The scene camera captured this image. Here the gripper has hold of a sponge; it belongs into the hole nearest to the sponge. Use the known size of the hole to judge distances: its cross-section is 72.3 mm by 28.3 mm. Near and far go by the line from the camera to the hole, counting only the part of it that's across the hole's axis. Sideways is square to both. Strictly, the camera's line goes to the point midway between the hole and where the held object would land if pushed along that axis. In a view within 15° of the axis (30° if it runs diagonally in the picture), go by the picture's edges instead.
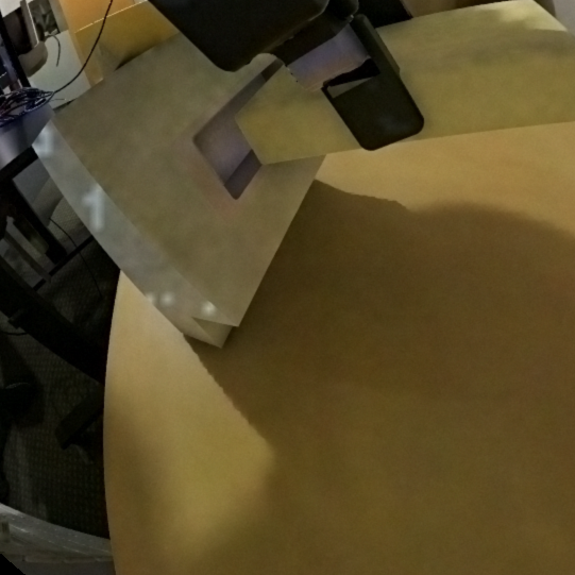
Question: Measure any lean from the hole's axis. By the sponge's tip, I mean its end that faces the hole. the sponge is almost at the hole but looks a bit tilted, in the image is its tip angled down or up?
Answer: its tip is angled up.

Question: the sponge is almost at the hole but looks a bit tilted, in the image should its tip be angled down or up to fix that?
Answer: its tip should be angled down.

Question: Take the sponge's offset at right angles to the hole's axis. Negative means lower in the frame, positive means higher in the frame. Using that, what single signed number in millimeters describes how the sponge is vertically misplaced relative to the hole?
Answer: +4.2 mm

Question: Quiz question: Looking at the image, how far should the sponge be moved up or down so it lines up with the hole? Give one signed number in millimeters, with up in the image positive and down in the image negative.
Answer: -4.2 mm

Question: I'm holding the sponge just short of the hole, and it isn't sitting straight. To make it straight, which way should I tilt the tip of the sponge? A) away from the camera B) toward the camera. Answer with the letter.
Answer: A

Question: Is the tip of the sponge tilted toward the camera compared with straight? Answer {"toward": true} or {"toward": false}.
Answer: {"toward": true}

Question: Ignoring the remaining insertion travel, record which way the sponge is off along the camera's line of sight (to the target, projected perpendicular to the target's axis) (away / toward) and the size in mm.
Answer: Away, 14.6 mm
